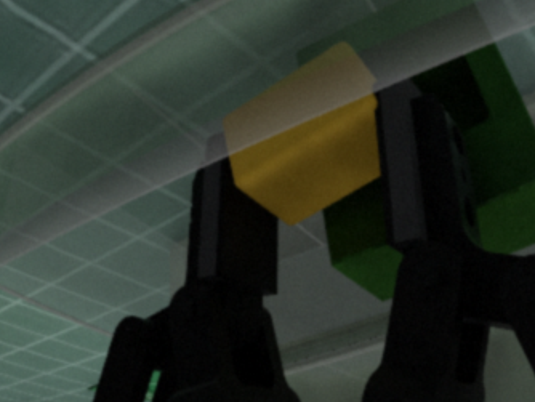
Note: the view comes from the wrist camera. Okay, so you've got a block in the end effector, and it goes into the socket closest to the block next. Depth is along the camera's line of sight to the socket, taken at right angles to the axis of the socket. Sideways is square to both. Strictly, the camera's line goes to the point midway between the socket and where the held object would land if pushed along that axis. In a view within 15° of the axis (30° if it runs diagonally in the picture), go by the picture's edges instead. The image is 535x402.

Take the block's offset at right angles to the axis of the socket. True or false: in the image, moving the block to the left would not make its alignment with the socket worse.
False
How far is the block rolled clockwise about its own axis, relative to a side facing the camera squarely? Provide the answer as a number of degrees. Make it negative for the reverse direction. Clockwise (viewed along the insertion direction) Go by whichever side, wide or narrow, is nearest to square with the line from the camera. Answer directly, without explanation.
19
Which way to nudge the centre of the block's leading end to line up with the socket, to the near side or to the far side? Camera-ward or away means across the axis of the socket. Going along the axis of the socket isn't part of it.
Far side
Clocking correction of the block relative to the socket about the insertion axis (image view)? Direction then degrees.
CW 8 deg
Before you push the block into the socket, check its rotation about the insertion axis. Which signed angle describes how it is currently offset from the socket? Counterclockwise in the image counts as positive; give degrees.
+8°
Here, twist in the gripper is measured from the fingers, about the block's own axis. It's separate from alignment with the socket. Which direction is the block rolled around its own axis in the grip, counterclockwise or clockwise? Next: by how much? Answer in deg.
19 degrees counterclockwise
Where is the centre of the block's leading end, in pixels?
(340, 160)
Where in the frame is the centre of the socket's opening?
(410, 113)
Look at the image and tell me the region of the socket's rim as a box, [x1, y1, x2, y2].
[339, 50, 491, 178]
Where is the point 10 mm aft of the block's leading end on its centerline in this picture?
(320, 140)
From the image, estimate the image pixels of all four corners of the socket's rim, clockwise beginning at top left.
(339, 108), (462, 50), (491, 118), (354, 178)
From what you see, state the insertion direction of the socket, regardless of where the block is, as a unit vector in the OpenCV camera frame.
[0.52, 0.52, 0.67]
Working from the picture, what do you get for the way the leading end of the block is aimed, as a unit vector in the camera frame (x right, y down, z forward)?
[0.54, 0.53, 0.66]
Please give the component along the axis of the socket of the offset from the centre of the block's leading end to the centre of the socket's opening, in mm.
4
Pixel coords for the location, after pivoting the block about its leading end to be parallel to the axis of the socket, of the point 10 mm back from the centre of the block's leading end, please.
(321, 140)
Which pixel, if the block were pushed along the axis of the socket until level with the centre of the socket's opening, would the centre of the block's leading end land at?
(348, 168)
